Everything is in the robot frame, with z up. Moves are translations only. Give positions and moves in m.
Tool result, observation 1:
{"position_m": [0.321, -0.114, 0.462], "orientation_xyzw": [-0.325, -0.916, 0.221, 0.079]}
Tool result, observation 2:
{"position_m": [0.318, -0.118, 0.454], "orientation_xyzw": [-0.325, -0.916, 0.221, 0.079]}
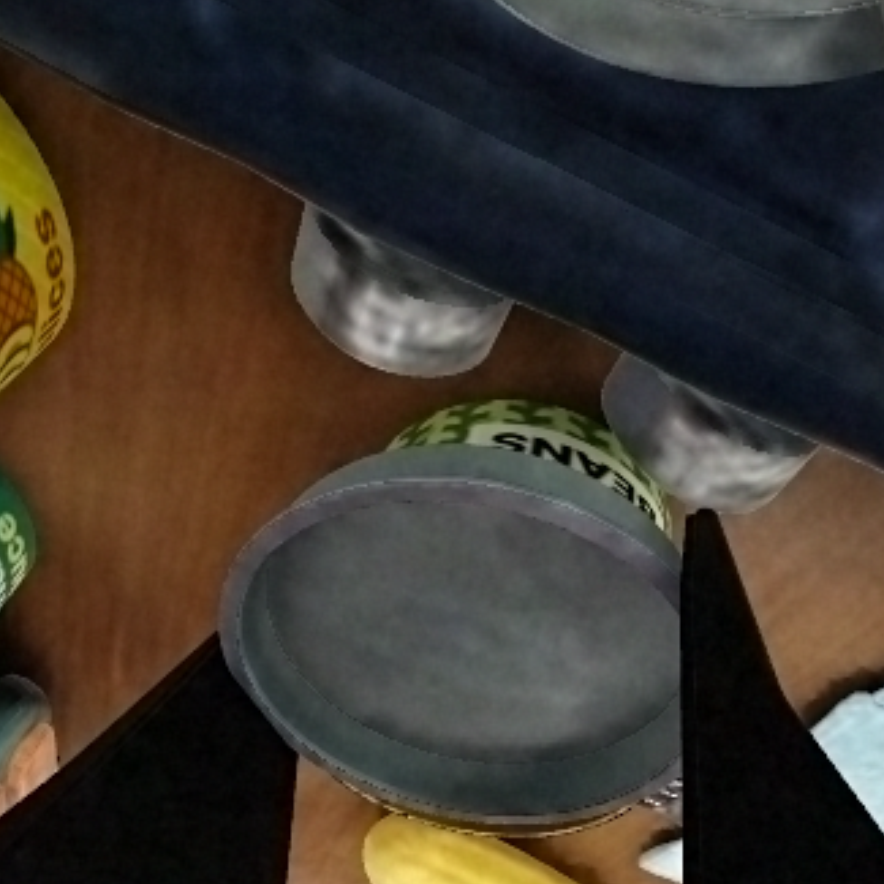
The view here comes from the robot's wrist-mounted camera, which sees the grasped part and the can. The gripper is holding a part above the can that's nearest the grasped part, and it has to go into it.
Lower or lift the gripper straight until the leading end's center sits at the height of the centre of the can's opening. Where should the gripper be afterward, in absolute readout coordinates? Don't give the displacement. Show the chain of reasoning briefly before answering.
Now at [0.318, -0.118, 0.454]
Move by [0.000, 0.000, -0.003]
x: 0.318 + 0.000 = 0.318
y: -0.118 + 0.000 = -0.118
z: 0.454 - 0.003 = 0.451
=> [0.318, -0.118, 0.451]
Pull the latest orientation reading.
[-0.325, -0.916, 0.221, 0.079]
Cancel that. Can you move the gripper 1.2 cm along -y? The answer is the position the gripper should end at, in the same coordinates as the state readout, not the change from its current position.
[0.318, -0.130, 0.454]
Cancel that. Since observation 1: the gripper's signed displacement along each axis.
[-0.003, -0.004, -0.008]
